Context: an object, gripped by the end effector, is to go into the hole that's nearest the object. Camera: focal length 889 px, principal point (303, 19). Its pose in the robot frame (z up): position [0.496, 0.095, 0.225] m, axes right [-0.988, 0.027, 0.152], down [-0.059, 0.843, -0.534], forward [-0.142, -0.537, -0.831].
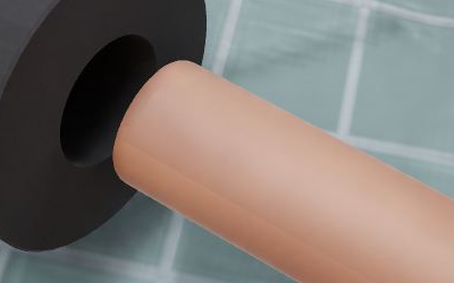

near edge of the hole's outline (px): (74, 82)
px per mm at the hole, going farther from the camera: 2.7
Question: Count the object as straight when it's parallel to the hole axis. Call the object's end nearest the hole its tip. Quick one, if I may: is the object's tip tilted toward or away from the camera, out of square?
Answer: Toward
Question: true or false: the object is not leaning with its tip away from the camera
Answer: true
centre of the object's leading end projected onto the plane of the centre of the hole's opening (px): (113, 98)
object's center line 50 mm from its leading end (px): (374, 239)
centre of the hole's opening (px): (111, 100)
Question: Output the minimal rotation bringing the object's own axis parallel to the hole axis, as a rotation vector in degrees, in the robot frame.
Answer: [5, 8, -2]
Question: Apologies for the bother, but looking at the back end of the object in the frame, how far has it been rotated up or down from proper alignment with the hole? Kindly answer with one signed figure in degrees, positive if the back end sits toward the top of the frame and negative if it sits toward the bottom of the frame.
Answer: -2°
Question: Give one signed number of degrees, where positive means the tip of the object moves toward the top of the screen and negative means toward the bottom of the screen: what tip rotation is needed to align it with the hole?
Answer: -2
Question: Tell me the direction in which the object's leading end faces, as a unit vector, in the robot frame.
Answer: [0.85, -0.52, -0.10]
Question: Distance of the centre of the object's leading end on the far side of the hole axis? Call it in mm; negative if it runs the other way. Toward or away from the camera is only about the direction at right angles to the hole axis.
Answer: 0.2
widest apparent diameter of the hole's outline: 145 px
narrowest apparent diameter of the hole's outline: 75 px
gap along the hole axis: 8.3 mm
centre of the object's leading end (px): (146, 114)
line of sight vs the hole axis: 59°
